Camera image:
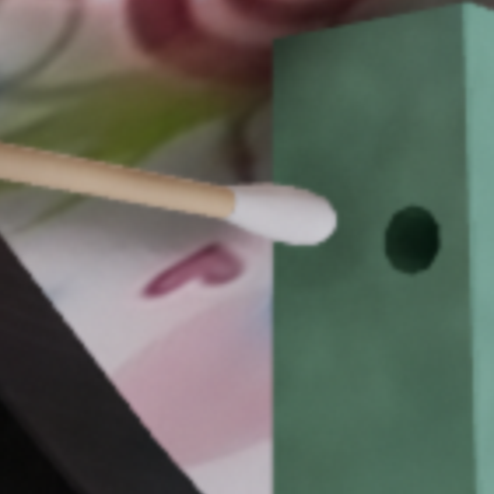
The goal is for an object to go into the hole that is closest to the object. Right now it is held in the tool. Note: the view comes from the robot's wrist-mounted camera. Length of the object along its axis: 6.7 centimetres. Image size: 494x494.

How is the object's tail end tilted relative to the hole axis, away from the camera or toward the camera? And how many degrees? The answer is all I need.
Toward, 1 degree

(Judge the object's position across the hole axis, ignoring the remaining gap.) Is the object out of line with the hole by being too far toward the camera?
No

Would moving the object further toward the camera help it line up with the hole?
Yes
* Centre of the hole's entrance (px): [411, 240]
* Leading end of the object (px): [328, 222]
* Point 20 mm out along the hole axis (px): [239, 208]
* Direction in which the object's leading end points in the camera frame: [0.66, 0.22, 0.72]
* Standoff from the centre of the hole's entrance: 6.7 mm
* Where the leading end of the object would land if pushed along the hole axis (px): [383, 232]
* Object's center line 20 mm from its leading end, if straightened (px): [143, 188]
